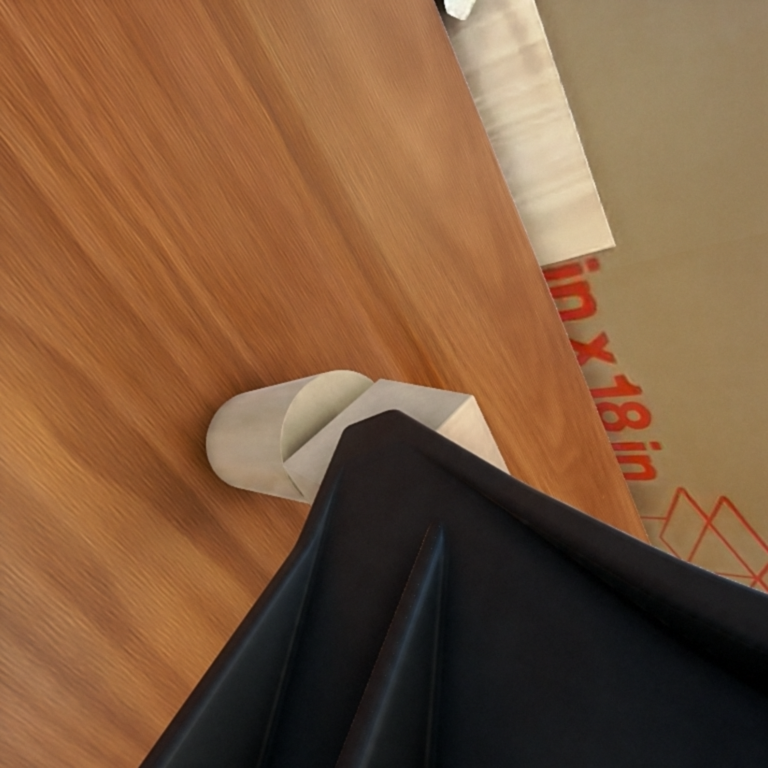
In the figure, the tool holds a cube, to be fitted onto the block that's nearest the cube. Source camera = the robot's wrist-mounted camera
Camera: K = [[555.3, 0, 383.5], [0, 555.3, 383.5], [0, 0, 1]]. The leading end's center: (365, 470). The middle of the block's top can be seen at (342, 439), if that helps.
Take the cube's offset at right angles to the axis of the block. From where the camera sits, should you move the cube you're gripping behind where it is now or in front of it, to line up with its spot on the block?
In front
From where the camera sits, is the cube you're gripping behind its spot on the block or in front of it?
Behind
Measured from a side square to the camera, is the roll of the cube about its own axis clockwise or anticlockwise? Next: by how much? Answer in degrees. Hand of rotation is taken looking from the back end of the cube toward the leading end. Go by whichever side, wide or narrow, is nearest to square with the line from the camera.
clockwise, 28°
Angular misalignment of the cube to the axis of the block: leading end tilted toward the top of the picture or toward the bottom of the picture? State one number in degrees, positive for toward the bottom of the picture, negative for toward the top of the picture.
-5
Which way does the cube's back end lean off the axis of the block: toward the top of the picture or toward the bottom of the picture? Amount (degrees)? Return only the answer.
down, 5°
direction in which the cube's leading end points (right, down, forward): [-0.60, -0.13, 0.79]
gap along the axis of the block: 7 mm
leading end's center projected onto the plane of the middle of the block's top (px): (345, 465)
